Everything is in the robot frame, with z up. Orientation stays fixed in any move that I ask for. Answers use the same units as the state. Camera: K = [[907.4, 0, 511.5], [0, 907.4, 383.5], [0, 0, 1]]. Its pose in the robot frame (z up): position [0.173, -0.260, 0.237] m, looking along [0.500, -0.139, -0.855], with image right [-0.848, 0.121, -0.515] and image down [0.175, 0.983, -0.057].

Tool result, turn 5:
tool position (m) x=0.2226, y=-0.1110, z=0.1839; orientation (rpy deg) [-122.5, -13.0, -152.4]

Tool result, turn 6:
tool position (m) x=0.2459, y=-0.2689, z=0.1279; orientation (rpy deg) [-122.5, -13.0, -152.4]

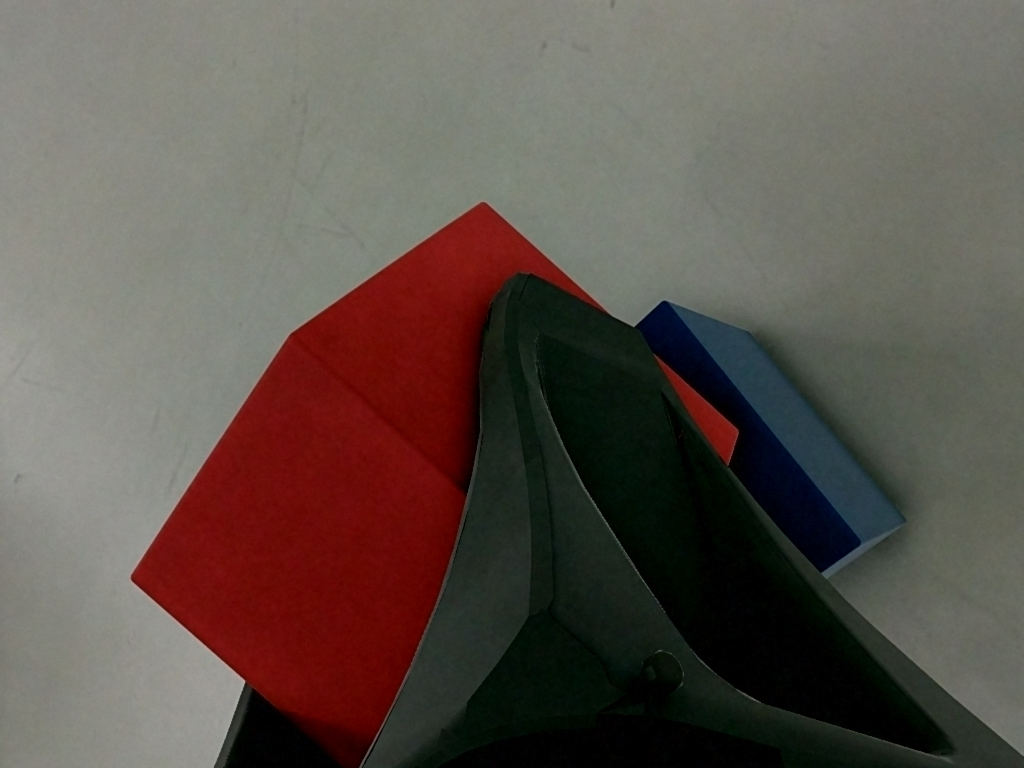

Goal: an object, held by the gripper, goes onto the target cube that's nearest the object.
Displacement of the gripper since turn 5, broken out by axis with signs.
x=0.0233, y=-0.1579, z=-0.0560
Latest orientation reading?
[-122.5, -13.0, -152.4]
